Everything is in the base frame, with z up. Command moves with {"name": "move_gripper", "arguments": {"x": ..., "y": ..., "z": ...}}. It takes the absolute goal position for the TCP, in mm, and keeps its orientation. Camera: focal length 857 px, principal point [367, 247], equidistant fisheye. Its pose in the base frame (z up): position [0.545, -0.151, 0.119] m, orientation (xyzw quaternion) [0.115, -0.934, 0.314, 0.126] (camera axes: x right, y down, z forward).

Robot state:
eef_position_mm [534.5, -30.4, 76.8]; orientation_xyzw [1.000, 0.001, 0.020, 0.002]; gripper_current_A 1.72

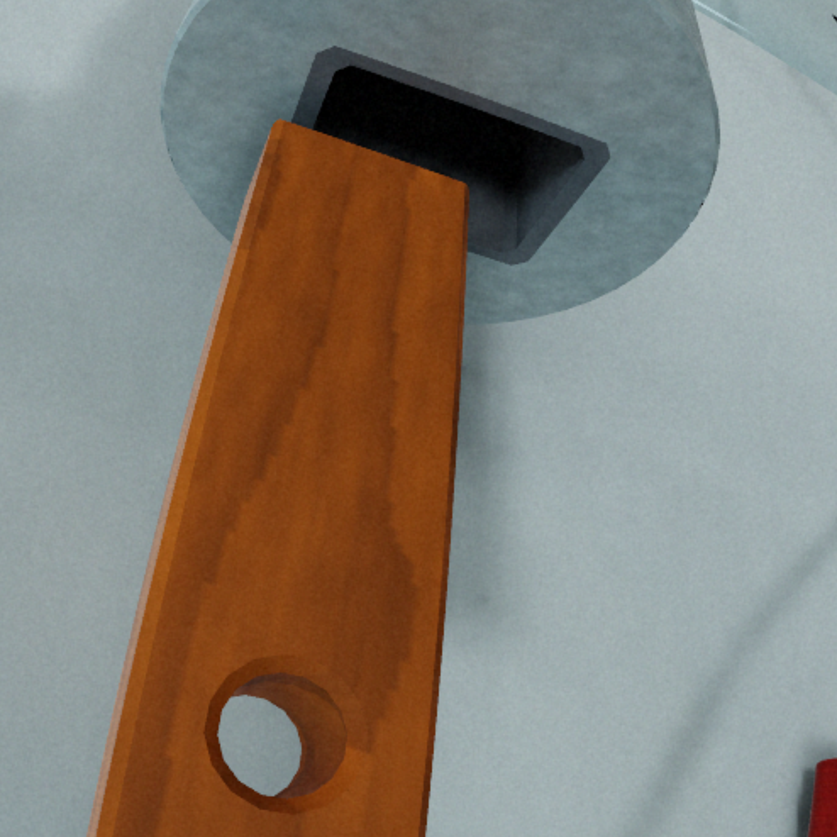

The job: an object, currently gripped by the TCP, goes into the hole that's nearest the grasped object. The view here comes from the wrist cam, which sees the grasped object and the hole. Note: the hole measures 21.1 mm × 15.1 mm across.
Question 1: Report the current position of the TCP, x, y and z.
[534.5, -30.4, 76.8]
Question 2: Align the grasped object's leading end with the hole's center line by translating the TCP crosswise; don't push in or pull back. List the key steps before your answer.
Now at [534.5, -30.4, 76.8]
Move by [-5.9, 0.0, 1.3]
x: 534.5 - 5.9 = 528.6
y: -30.4 + 0.0 = -30.4
z: 76.8 + 1.3 = 78.1
Answer: {"name": "move_gripper", "arguments": {"x": 528.6, "y": -30.4, "z": 78.1}}
